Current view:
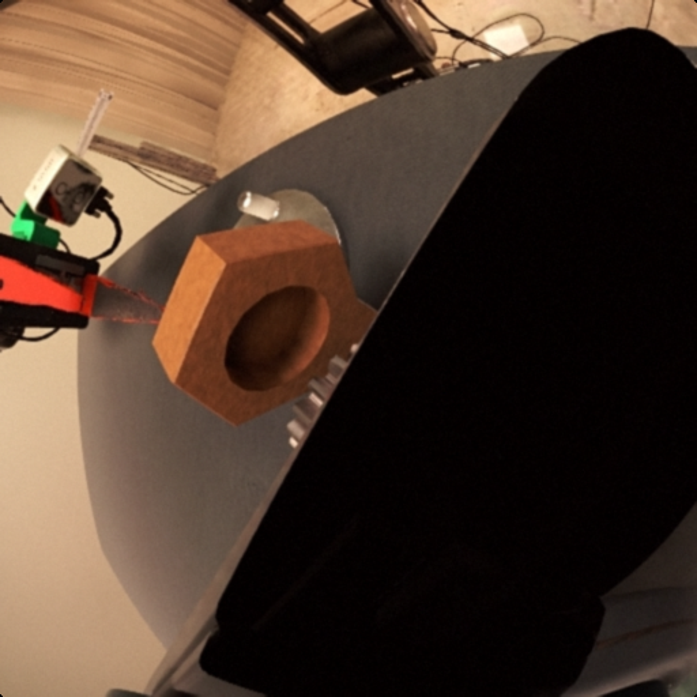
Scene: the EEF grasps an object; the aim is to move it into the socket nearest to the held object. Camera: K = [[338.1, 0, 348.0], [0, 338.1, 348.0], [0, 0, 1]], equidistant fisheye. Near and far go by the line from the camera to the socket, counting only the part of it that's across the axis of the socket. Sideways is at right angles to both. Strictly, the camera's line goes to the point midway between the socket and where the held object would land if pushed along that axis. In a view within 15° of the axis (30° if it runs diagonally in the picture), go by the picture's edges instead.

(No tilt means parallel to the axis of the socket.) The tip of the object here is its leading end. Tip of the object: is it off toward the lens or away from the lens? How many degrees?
Toward the lens, 2°
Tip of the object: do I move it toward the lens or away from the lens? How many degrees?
Away from the lens, 2°
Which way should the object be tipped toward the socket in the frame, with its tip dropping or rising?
rising
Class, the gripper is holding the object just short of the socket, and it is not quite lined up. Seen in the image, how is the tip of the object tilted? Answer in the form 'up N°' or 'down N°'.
down 2°
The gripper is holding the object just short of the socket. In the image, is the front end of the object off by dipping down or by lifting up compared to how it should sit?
down
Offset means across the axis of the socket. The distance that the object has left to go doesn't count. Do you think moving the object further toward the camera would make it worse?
No
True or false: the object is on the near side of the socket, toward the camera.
False
